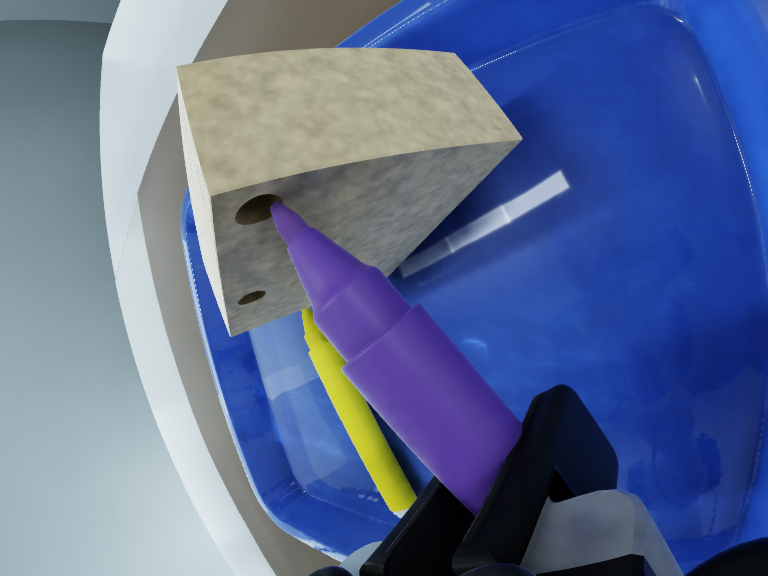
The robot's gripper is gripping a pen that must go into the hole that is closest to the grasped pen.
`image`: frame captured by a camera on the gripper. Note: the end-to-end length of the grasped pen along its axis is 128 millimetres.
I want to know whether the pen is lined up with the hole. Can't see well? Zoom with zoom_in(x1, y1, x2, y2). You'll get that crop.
zoom_in(150, 130, 370, 350)
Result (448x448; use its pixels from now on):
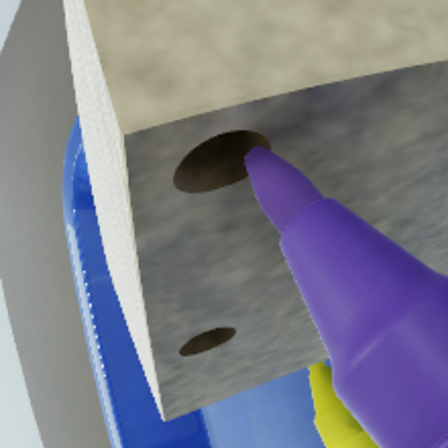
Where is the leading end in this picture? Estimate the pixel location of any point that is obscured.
[250, 149]
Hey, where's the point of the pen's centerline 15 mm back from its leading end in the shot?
[363, 288]
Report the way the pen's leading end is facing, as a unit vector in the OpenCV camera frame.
[-0.65, -0.76, 0.10]
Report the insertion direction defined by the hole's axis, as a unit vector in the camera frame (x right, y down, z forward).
[-0.44, -0.88, 0.17]
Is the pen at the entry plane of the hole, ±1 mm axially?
yes
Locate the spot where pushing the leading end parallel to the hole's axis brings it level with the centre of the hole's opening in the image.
[249, 147]
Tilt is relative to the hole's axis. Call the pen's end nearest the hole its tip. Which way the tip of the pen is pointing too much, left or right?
It points too much to the left.
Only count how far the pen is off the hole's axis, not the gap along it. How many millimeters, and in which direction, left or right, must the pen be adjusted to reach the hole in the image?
2.5 mm, left
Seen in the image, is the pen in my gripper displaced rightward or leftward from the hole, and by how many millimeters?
Rightward, 2.5 mm
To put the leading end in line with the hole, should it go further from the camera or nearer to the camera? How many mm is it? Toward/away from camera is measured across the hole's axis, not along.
0.5 mm further
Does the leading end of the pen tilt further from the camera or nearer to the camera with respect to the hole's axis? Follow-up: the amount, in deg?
1 degree nearer
